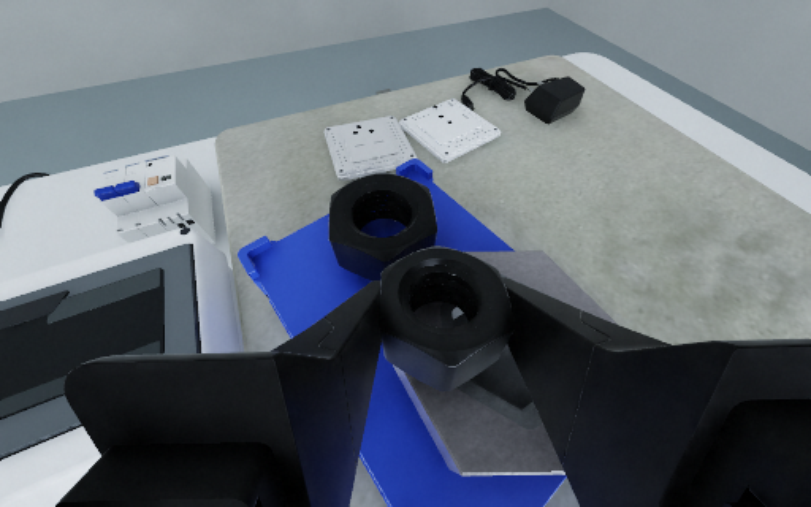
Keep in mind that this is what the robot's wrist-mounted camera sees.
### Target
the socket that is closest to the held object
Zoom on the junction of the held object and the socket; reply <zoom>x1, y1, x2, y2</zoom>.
<zoom>200, 57, 650, 507</zoom>
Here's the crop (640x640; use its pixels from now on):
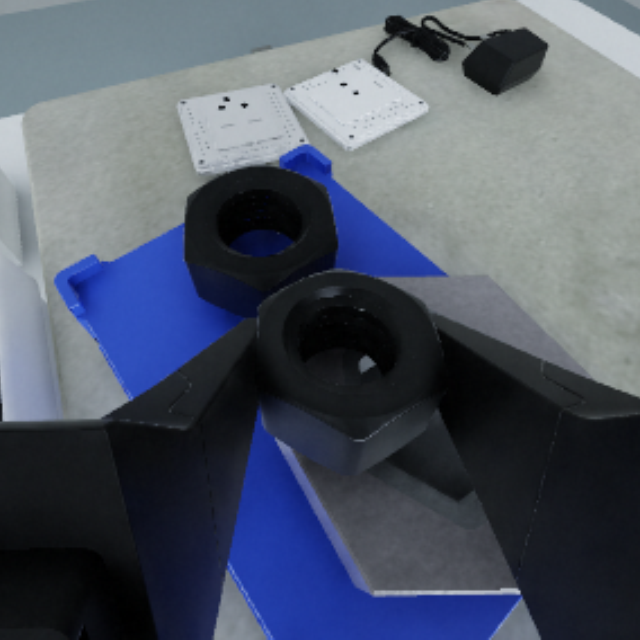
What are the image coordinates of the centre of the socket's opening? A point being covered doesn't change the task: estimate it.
(443, 402)
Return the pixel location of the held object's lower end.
(339, 390)
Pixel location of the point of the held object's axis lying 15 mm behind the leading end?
(343, 361)
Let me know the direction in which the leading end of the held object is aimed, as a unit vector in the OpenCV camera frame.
[0.02, 0.67, 0.74]
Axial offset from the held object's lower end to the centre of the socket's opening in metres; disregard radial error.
0.0036 m
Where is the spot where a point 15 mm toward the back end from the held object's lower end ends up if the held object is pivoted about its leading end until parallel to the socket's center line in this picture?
(345, 370)
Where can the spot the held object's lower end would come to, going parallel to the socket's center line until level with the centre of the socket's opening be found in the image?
(338, 394)
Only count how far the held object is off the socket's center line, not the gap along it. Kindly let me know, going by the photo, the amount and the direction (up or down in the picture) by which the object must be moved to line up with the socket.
Down, 2.3 mm
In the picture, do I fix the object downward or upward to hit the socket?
Fix it downward in the picture.
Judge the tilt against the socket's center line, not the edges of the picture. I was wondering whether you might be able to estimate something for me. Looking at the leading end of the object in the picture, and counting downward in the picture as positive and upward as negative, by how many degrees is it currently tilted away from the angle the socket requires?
+9°
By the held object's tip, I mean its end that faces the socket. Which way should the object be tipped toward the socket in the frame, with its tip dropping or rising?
rising
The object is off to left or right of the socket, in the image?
Left
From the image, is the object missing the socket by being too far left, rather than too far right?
Yes
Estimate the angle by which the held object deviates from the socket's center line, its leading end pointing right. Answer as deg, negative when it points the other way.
1
